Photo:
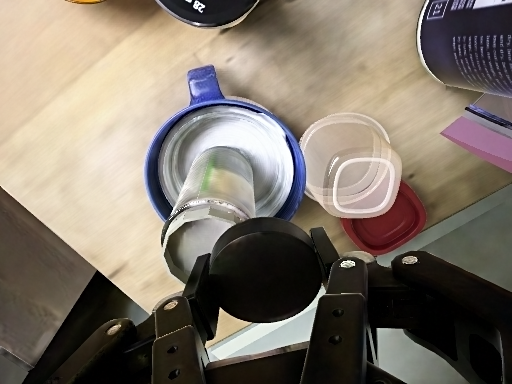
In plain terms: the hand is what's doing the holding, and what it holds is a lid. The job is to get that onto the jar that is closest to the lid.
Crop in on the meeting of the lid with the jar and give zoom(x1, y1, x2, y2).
zoom(120, 74, 430, 384)
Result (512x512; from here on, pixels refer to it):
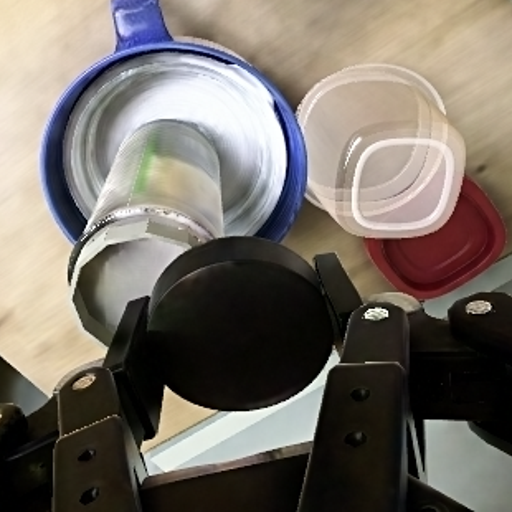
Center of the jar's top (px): (145, 301)
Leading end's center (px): (238, 313)
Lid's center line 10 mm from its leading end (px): (240, 336)
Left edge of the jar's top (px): (66, 300)
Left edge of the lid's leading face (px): (148, 312)
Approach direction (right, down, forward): [-0.04, -0.42, 0.91]
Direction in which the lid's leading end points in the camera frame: [-0.04, -0.41, 0.91]
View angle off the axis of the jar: 37°
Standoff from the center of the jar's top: 3 mm
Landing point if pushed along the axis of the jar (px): (237, 307)
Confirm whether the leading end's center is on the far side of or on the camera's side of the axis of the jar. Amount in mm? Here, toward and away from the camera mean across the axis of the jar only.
Far side, 2 mm
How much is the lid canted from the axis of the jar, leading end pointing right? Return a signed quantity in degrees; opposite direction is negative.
0
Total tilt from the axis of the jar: 1°
